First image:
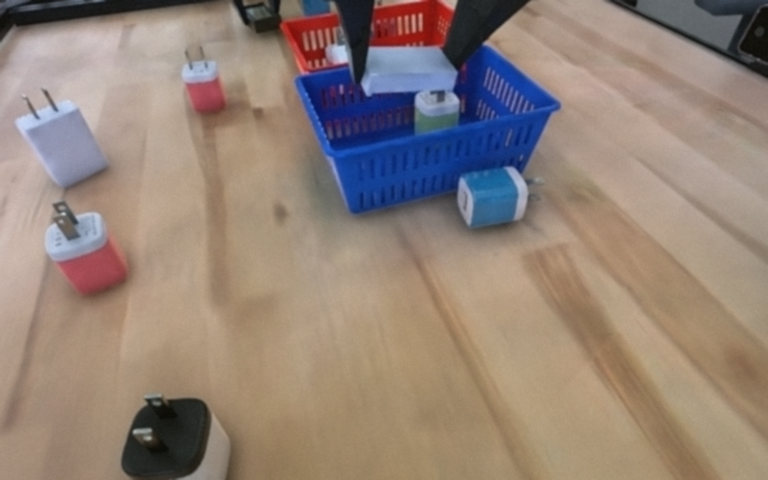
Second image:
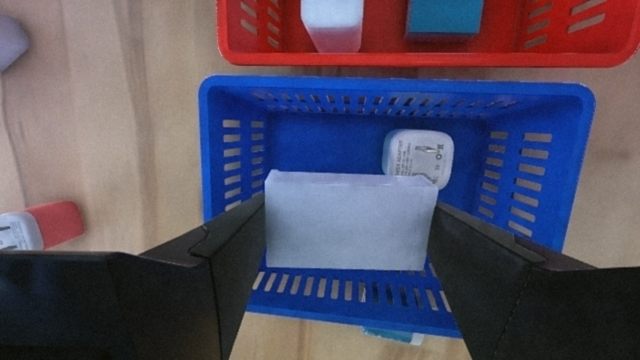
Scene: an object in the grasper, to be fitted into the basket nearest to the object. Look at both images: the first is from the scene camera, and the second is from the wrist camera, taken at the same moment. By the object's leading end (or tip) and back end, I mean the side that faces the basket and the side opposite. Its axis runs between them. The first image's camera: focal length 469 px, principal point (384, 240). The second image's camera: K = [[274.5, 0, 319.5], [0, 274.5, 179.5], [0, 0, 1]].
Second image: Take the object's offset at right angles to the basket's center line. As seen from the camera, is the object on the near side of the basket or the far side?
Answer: near

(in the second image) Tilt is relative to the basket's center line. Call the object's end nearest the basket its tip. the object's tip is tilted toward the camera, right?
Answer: yes

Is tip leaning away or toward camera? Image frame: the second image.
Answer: toward

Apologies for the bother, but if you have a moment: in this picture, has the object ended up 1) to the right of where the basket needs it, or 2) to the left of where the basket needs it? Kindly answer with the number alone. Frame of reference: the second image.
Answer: 2

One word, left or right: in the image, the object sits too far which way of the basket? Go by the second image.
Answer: left

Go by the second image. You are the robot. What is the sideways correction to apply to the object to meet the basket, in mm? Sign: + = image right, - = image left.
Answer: +10.8 mm

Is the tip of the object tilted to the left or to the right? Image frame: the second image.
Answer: The tip is tilted to the left.

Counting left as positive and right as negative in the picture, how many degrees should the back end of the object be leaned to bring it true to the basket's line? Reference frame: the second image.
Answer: 8°
